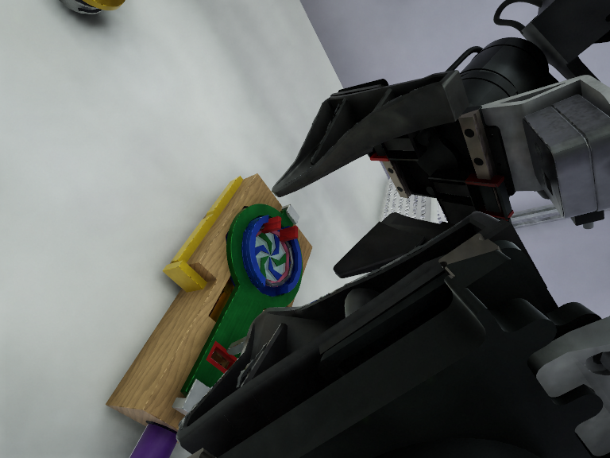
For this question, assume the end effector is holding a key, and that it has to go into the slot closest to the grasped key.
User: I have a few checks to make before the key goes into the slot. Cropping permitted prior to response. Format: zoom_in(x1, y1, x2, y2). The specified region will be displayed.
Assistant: zoom_in(180, 300, 280, 400)
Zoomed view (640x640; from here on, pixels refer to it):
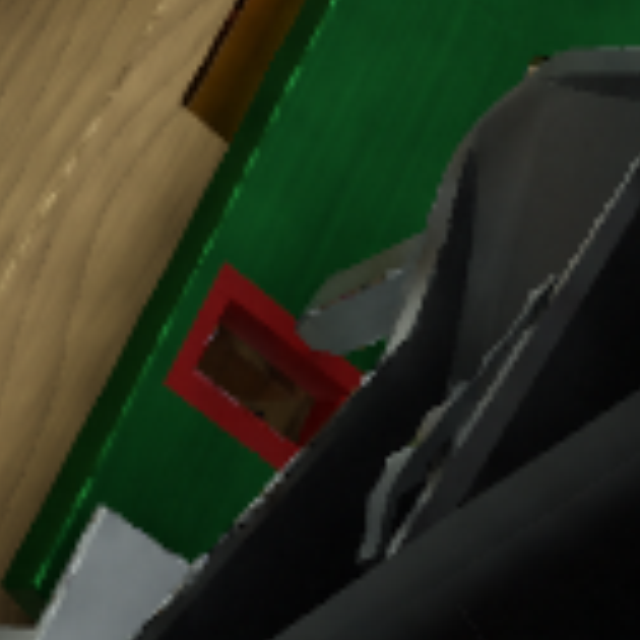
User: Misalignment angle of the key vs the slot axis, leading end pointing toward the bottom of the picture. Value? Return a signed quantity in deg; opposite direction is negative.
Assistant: 15
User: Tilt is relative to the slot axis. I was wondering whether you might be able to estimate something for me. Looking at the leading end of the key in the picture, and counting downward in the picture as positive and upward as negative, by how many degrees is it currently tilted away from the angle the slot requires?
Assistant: +15°
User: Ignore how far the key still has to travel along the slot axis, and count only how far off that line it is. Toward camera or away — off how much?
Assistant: 3 mm toward the camera.
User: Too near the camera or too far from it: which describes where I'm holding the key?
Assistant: Too near the camera.
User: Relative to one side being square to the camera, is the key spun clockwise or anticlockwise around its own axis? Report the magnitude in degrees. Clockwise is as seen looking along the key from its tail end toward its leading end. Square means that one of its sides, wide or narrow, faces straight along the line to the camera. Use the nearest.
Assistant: anticlockwise, 28 degrees
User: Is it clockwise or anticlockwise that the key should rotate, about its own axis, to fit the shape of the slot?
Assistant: anticlockwise
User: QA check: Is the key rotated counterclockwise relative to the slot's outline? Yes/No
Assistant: No
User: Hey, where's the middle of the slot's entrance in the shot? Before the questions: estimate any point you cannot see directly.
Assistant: (275, 384)
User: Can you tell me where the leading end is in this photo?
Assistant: (346, 372)
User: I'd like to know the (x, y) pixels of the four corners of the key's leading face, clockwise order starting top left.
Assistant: (303, 301), (405, 414), (388, 443), (285, 329)
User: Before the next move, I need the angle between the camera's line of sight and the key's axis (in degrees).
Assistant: 42 degrees
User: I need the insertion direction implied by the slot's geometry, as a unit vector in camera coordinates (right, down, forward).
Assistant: [-0.81, 0.22, 0.54]
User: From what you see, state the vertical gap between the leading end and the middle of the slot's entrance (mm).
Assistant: 13 mm
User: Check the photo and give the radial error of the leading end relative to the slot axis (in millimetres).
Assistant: 3 mm
